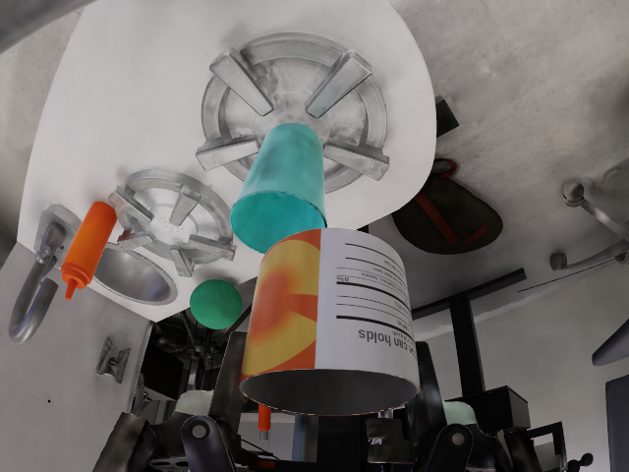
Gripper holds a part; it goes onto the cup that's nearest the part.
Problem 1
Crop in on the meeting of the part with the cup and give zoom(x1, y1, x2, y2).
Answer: zoom(150, 120, 450, 420)
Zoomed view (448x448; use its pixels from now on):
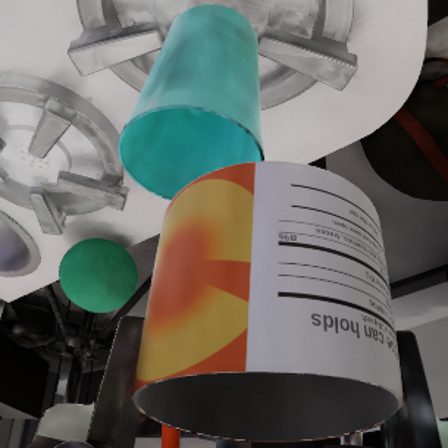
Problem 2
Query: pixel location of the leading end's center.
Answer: (271, 235)
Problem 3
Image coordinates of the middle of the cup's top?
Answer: (189, 161)
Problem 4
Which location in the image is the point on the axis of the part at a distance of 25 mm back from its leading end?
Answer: (269, 309)
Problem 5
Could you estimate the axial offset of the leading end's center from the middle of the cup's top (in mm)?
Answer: 24
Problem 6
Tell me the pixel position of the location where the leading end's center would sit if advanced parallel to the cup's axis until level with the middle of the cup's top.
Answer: (273, 174)
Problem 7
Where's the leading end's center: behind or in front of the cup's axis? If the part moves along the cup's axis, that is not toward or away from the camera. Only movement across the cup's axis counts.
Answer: Behind
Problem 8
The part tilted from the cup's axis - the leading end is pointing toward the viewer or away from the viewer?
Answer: Away
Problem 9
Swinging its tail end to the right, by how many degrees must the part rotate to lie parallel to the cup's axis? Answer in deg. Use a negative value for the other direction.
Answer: 0
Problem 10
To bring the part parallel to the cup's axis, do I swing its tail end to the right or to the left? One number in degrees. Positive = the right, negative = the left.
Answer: 0
